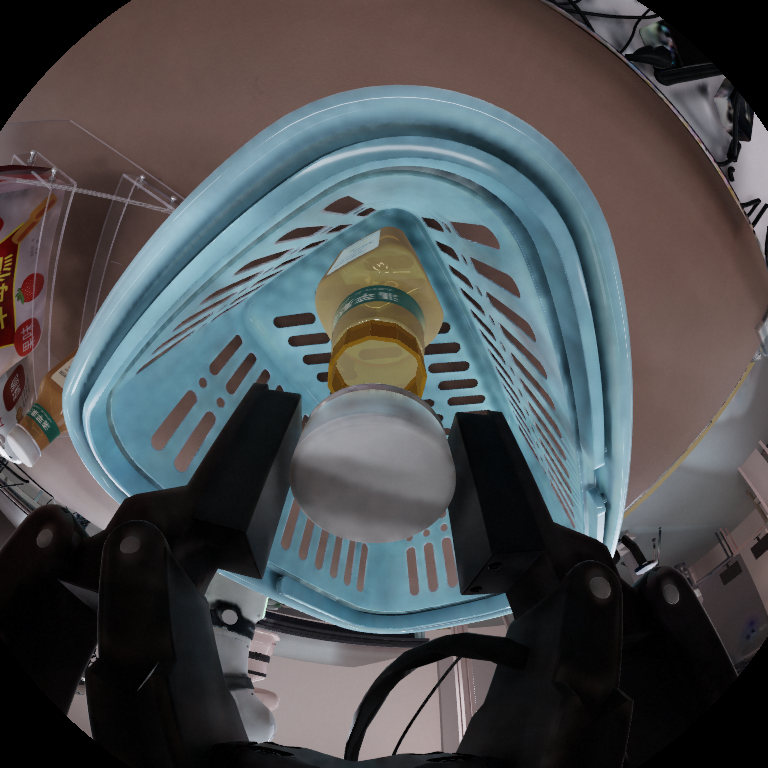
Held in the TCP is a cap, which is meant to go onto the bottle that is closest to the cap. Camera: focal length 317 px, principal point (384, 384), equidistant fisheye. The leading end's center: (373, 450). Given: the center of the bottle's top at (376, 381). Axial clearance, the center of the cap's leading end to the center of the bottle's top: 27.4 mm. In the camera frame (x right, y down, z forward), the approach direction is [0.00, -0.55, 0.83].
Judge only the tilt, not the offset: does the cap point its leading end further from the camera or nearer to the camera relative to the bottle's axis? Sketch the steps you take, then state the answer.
If it were straight, the cap would be seen about 46° from end-on
It's seen about 34° from end-on
Its tail end leans 46 - 34 = 12° nearer to the camera, so its leading end points further from the camera
Answer: further
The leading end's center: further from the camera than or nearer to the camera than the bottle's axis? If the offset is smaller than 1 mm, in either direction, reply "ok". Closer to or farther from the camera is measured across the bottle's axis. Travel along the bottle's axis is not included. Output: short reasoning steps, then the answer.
Leading end at (373, 450), bottle at (376, 381)
Gap along the axis ≈ 27.4 mm
Pushed straight on, it lands at (376, 391)
Its miss has a component of 10.6 px further from the camera
Scale that way ≈ 2.5 px/mm
Offset = 10.6 / 2.5 = 4.2 mm
Answer: further
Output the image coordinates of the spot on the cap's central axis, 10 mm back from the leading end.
(372, 473)
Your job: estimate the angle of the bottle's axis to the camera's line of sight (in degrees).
33
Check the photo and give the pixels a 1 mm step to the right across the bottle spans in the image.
3.0
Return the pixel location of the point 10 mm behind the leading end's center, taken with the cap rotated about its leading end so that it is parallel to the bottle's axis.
(372, 479)
